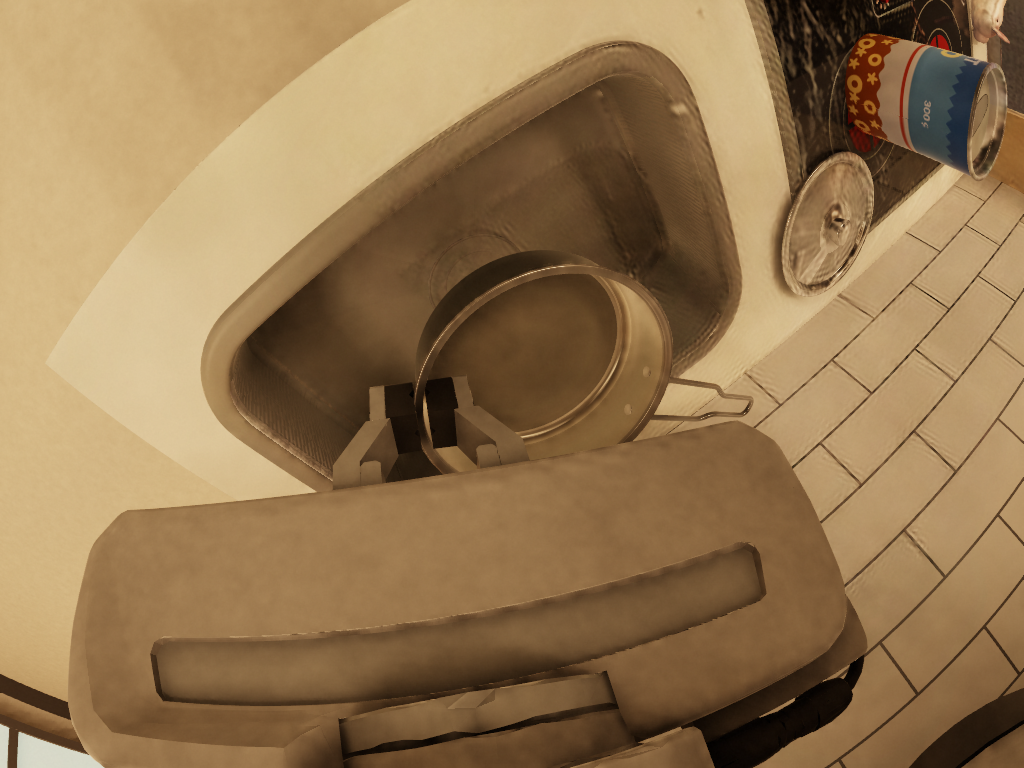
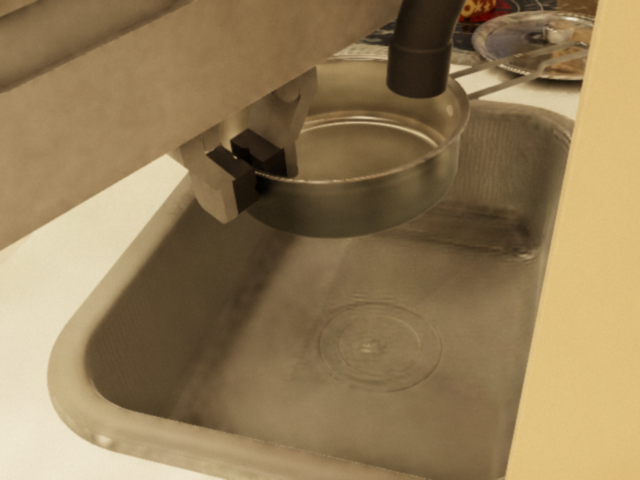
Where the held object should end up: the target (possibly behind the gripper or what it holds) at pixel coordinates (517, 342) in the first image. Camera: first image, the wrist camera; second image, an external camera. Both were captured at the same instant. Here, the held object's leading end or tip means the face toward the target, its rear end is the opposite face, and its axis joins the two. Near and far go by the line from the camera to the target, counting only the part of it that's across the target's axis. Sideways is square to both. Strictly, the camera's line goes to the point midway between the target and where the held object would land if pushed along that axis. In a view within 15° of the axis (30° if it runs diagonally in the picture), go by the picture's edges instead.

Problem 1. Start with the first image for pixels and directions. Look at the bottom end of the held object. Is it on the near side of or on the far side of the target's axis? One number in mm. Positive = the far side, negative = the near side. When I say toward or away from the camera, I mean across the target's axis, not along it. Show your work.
The first image: leading end at (526, 353), target at (517, 342)
The second image: leading end at (343, 175), target at (368, 223)
Let g be the gap along the axis, d the offset away from the first image's camera, and s the offset to the right in the first image
s ≈ 0.2 mm
In the first image it looks 5.6 mm out along the axis: 0.62 g + 0.78 d = 5.6
In the second image it looks 19.0 mm out along the axis: 0.81 g - 0.15 d + 0.57 s = 19.0
Solving: g = 21.5 mm, d = -9.9 mm
Answer: -9.9

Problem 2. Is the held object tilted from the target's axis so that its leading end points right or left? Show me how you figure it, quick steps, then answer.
Leading end at (526, 353)
20 mm back along its center line: (544, 382)
If it were straight, that would be at (547, 383)
The difference has a component of 1.6 px left
At about 2.8 px/mm, that's 1.6 / 2.8 = 0.6 mm
Its rear end leans asin(0.6 / 20) = 2° that way, so its leading end points right
Answer: right

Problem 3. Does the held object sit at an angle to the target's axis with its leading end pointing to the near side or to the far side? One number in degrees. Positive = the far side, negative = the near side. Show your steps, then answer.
If it were straight, the held object would be seen about 40° from end-on
It's seen about 37° from end-on
Its rear end leans 40 - 37 = 3° to the near side, so its leading end points to the far side
Answer: 3
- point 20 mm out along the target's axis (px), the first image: (535, 367)
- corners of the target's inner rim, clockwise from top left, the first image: (193, 385), (658, 45), (740, 319), (425, 542)
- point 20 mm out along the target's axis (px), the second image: (368, 182)
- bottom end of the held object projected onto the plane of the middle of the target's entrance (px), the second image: (344, 220)
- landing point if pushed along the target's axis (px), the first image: (507, 326)

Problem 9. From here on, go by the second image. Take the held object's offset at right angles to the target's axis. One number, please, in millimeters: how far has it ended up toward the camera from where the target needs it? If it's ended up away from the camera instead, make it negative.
-2.9 mm
